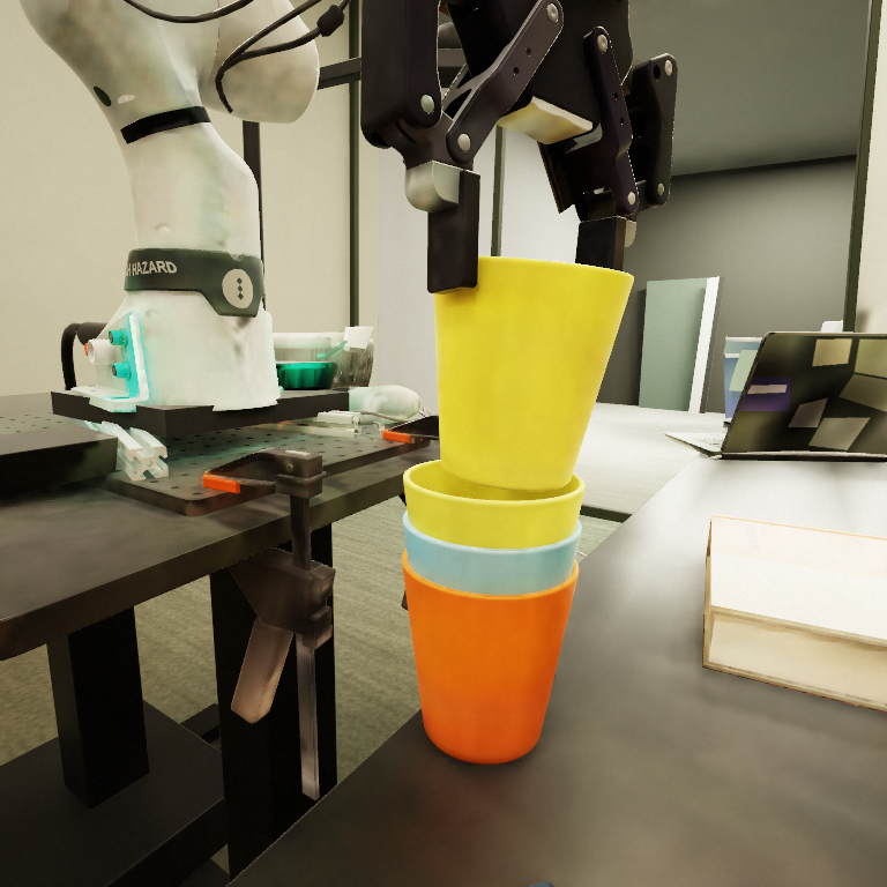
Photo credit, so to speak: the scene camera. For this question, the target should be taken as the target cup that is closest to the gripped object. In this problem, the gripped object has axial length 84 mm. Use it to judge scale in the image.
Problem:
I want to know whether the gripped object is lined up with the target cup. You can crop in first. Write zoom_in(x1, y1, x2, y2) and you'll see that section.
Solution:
zoom_in(320, 210, 680, 570)
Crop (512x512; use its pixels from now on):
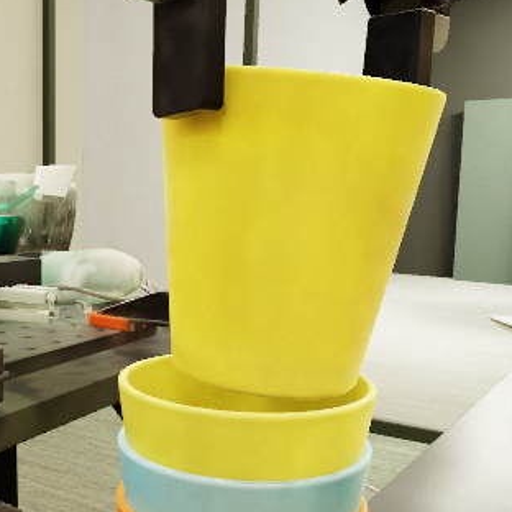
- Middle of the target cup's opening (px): [246, 378]
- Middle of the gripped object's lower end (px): [262, 372]
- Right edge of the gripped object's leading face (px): [355, 383]
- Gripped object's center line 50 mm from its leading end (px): [283, 206]
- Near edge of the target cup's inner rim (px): [243, 412]
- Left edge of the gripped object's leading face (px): [171, 361]
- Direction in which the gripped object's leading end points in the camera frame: [-0.10, 0.97, 0.23]
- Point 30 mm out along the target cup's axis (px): [250, 281]
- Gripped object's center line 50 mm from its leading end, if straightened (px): [271, 205]
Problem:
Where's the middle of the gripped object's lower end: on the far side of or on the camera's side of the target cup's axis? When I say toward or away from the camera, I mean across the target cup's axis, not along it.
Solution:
Camera's side
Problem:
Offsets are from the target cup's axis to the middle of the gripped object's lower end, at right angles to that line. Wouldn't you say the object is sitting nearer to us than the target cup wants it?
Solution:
Yes
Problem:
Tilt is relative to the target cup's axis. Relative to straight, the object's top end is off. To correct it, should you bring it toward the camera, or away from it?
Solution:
away
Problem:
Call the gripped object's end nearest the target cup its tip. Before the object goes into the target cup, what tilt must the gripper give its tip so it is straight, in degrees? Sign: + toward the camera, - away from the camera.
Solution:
+2°
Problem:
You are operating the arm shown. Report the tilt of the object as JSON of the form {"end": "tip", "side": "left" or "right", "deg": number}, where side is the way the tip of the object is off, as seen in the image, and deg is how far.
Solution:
{"end": "tip", "side": "left", "deg": 4}
